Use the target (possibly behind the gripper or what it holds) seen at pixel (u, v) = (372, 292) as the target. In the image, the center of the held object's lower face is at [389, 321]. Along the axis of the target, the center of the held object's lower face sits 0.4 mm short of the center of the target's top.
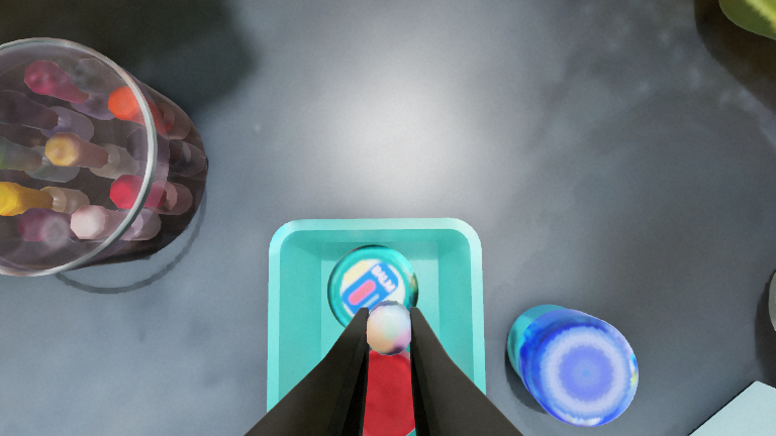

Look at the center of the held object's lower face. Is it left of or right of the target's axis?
Right

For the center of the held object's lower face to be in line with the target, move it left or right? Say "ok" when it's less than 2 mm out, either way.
Left

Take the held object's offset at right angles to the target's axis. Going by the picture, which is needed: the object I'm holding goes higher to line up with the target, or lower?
higher

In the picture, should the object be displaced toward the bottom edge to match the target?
No

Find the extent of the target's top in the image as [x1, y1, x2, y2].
[327, 246, 417, 338]

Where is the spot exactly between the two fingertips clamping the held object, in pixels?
[389, 319]

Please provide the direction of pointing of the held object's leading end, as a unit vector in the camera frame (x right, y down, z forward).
[0.03, 0.04, 1.00]

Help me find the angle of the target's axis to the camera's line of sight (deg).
12 degrees

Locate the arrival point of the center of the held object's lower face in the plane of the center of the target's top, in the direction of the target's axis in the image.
[389, 321]

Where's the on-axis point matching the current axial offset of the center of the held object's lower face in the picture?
[372, 292]

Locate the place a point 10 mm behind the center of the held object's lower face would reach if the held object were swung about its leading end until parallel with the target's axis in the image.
[389, 330]
